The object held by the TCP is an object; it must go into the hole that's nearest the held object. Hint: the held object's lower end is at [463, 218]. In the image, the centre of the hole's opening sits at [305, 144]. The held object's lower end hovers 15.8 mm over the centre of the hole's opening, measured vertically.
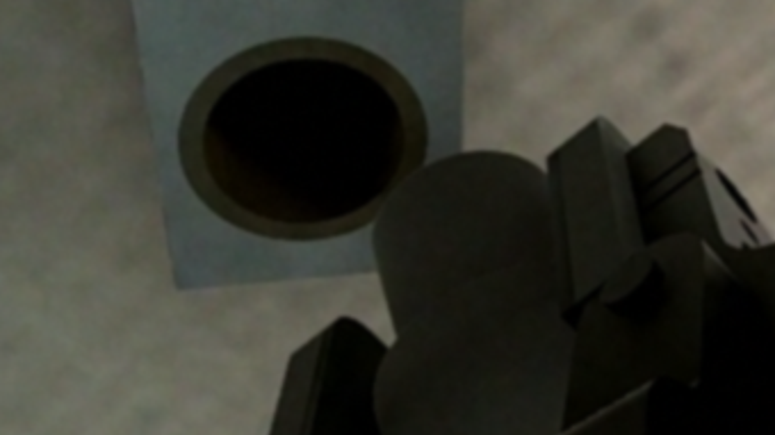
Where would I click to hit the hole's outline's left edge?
[205, 161]
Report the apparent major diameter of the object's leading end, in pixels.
194 px
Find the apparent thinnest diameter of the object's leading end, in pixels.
134 px
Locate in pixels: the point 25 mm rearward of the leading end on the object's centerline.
[529, 388]
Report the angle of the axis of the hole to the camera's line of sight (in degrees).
35 deg
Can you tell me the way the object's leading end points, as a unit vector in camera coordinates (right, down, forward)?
[-0.31, -0.71, 0.63]
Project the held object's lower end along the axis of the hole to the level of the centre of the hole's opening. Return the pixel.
[443, 136]
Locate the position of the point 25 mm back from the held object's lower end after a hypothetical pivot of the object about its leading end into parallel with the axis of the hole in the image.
[503, 374]
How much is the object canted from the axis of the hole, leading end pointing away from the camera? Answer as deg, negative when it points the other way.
-7
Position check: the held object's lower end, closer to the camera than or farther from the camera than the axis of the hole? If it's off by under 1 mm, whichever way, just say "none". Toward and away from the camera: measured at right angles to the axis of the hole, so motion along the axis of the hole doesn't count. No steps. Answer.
Farther
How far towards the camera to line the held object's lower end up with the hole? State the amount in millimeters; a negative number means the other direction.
2.4
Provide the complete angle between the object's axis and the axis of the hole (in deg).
9 deg
